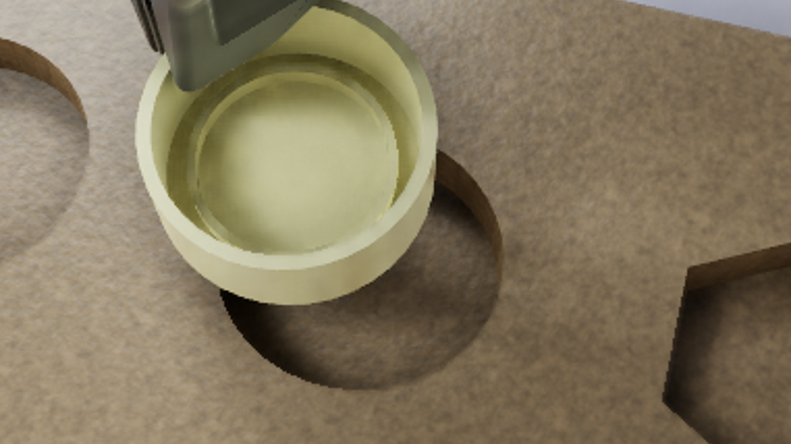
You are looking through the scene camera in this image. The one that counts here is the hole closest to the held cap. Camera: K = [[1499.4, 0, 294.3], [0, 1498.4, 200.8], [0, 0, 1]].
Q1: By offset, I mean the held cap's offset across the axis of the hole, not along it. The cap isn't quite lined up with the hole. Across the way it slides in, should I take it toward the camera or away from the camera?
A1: toward

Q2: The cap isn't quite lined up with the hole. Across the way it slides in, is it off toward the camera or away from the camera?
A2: away

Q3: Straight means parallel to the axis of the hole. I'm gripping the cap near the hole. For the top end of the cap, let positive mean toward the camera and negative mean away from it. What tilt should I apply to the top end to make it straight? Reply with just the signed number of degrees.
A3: -6

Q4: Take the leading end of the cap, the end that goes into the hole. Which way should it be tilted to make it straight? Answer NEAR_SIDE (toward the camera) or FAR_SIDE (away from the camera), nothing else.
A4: NEAR_SIDE

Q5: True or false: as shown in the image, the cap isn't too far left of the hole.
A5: False

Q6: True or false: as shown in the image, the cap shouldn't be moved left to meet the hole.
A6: True

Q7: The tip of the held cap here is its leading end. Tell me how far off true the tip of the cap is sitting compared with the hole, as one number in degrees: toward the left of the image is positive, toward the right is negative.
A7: -2°
